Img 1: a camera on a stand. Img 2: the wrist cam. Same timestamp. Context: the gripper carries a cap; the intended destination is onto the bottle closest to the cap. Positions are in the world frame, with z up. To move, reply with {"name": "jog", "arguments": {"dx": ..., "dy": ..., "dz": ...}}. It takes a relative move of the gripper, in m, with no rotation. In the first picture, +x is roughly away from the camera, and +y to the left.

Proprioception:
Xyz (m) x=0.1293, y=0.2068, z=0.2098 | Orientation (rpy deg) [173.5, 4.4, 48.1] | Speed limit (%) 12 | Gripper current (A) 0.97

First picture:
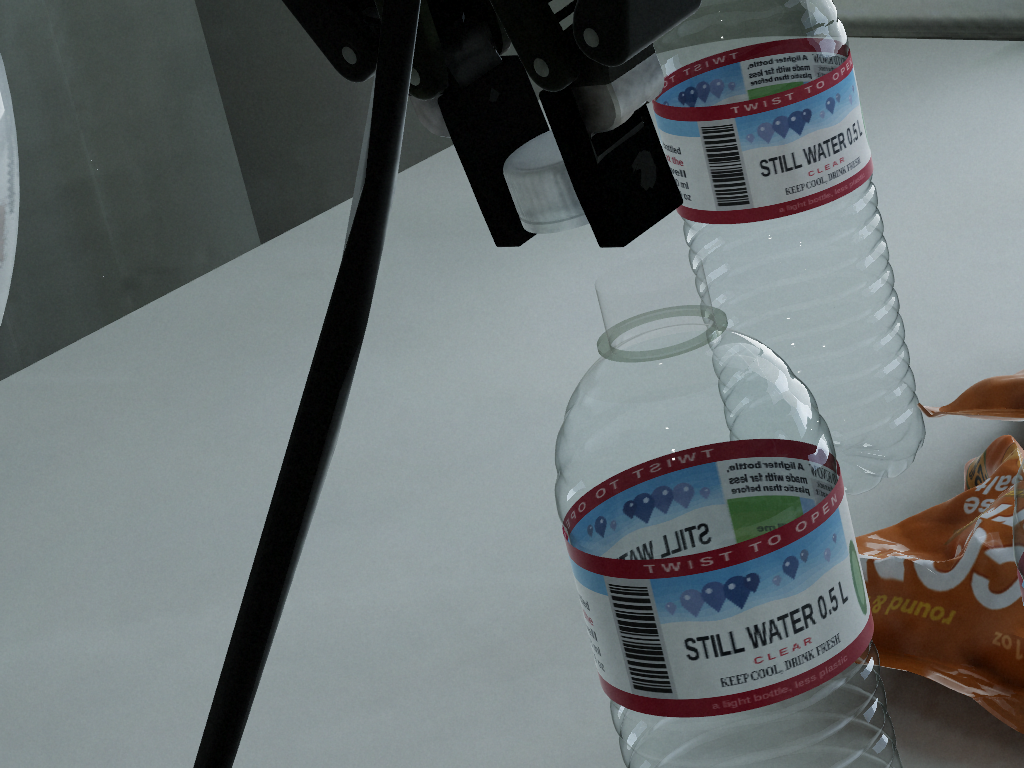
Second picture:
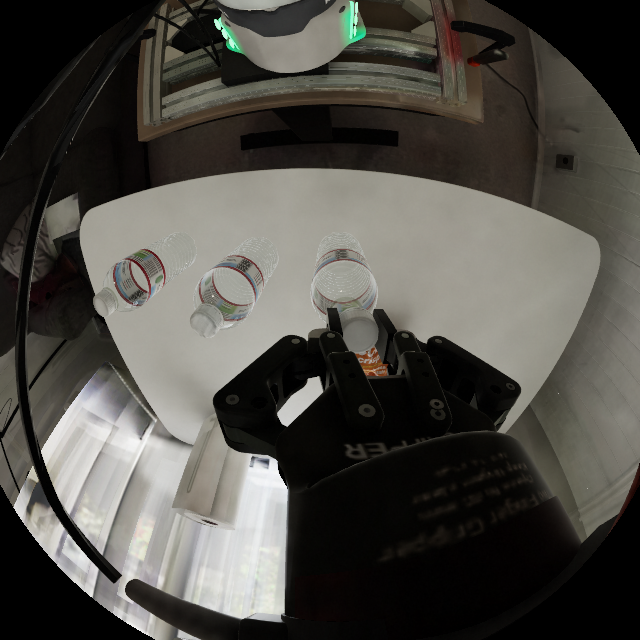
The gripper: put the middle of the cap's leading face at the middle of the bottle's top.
{"name": "jog", "arguments": {"dx": 0.0057, "dy": -0.0100, "dz": -0.0343}}
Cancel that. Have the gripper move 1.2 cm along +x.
{"name": "jog", "arguments": {"dx": 0.0120, "dy": 0.0000, "dz": 0.0000}}
